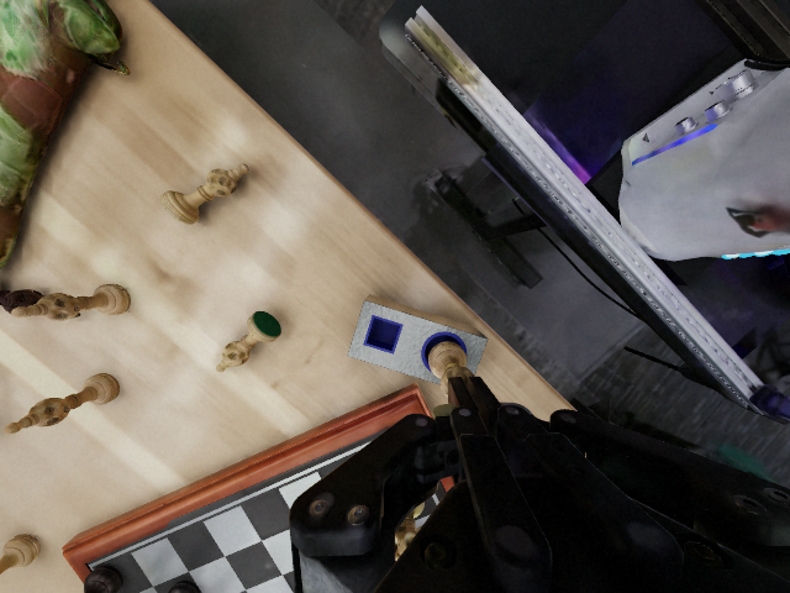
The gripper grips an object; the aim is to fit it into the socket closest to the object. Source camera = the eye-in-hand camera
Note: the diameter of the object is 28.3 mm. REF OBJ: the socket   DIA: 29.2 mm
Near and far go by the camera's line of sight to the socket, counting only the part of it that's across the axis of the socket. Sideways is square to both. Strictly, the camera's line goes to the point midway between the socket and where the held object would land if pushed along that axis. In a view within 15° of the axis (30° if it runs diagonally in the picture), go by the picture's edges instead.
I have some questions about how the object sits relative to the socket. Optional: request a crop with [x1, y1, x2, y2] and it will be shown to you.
[410, 290, 540, 420]
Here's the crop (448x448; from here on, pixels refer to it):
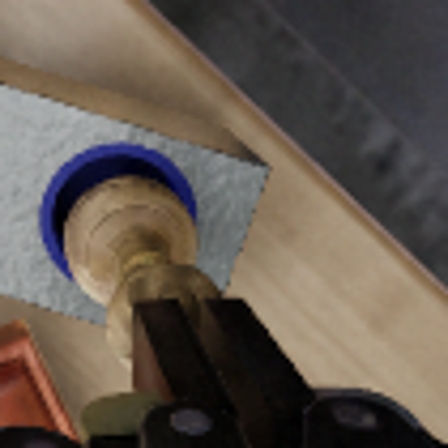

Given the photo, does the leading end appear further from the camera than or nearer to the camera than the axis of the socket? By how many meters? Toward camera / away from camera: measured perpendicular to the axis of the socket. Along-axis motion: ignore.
0.0040 m further

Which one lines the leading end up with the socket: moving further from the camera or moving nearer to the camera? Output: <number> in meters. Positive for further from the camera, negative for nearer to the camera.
-0.0040

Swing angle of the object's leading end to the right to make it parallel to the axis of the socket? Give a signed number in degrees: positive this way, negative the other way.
0

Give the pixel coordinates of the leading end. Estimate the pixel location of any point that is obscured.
x=127, y=236

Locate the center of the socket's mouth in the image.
x=118, y=219

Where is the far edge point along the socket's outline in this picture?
x=145, y=277

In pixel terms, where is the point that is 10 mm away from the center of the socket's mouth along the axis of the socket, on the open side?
x=125, y=234

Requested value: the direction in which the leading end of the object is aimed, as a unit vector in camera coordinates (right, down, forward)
[0.01, -0.14, 0.99]

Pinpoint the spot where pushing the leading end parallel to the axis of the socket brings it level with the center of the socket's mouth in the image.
x=126, y=234

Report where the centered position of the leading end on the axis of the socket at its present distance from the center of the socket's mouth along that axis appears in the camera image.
x=119, y=221

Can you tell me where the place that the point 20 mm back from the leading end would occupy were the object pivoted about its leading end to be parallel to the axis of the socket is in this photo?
x=143, y=271
